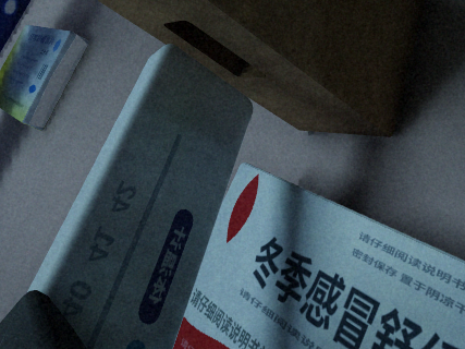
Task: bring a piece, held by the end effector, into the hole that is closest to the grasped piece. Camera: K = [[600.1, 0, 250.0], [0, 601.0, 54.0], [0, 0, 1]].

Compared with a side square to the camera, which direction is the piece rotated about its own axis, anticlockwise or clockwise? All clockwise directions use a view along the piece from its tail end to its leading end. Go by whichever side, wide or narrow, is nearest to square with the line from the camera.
Clockwise

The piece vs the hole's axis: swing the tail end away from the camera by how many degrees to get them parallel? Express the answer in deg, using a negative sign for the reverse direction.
18

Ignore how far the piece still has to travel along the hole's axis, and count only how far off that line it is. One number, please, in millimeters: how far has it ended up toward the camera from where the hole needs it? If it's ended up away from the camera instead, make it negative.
-3.6 mm

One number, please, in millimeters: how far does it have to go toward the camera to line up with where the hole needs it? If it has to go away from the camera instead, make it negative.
+3.6 mm

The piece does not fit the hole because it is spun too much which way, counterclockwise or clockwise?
counterclockwise

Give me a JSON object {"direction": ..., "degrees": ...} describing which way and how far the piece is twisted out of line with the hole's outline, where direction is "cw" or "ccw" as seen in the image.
{"direction": "ccw", "degrees": 12}

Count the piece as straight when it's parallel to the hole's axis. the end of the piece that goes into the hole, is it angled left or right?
right
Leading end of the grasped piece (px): (205, 77)
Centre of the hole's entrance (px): (214, 51)
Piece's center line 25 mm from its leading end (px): (169, 160)
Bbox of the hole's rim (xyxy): [164, 20, 265, 77]
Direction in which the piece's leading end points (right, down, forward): [0.27, -0.73, 0.62]
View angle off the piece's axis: 55 deg
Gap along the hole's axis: 6.2 mm
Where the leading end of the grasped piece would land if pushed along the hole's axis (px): (213, 55)
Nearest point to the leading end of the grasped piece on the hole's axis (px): (206, 73)
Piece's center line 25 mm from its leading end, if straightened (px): (170, 171)
